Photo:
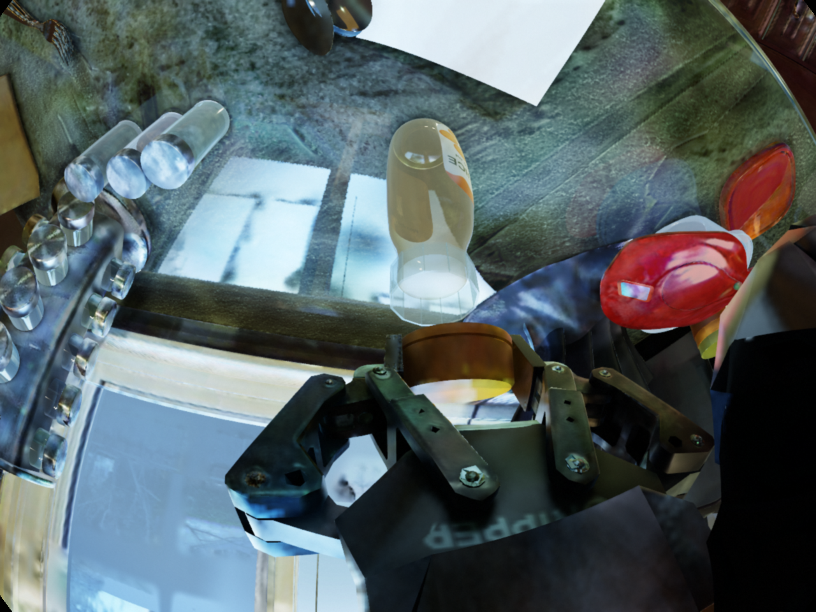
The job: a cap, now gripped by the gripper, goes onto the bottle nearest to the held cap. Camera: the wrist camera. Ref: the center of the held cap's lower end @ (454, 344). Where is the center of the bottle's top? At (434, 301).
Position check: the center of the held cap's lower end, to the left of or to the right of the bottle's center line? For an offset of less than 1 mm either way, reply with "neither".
Right

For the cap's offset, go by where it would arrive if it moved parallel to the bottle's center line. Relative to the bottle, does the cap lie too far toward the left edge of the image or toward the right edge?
It lies too far toward the right edge.

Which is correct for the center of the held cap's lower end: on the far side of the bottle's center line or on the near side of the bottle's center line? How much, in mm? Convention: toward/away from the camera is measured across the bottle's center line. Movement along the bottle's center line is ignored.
1 mm to the near side

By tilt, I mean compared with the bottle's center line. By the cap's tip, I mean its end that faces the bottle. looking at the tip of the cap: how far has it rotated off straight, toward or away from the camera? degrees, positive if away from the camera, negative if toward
-10°

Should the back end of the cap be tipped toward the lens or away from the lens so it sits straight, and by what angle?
Toward the lens, 10°

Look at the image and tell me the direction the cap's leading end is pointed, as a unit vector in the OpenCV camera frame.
[0.00, -0.89, 0.46]

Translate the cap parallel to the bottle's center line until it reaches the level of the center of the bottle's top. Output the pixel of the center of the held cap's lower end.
(450, 298)

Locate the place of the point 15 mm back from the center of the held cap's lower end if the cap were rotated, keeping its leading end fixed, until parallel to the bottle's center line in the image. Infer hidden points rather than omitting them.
(457, 372)
